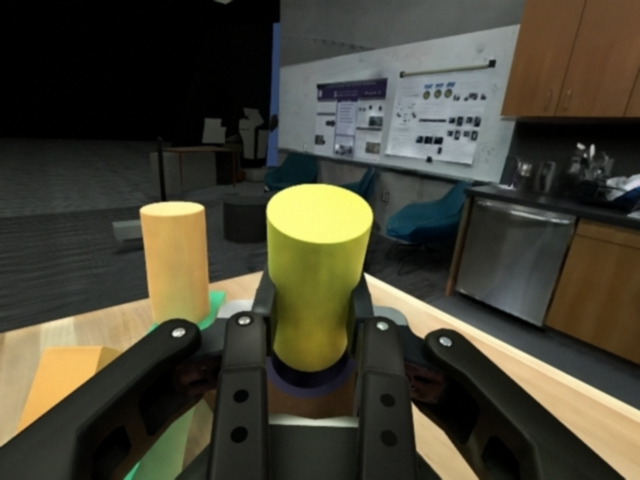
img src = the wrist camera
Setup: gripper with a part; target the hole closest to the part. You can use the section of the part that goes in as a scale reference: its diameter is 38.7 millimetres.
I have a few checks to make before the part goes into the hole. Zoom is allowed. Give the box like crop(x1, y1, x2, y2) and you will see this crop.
crop(180, 110, 490, 420)
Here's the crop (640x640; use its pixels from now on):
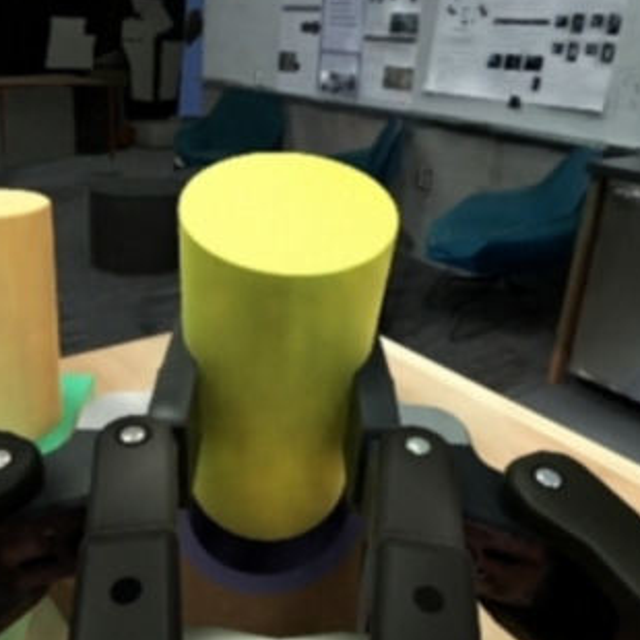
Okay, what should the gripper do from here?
Tilt the part's back end 8.1° left, pivoting on its leading end. Shift the part 2 mm toward the camera. Then guide it straight in.
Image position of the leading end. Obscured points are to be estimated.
[268, 466]
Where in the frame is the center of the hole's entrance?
[268, 491]
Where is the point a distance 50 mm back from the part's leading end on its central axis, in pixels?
[282, 314]
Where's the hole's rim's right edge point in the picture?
[351, 476]
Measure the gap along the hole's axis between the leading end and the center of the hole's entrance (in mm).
7 mm
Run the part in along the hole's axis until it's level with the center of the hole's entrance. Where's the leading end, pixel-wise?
[270, 482]
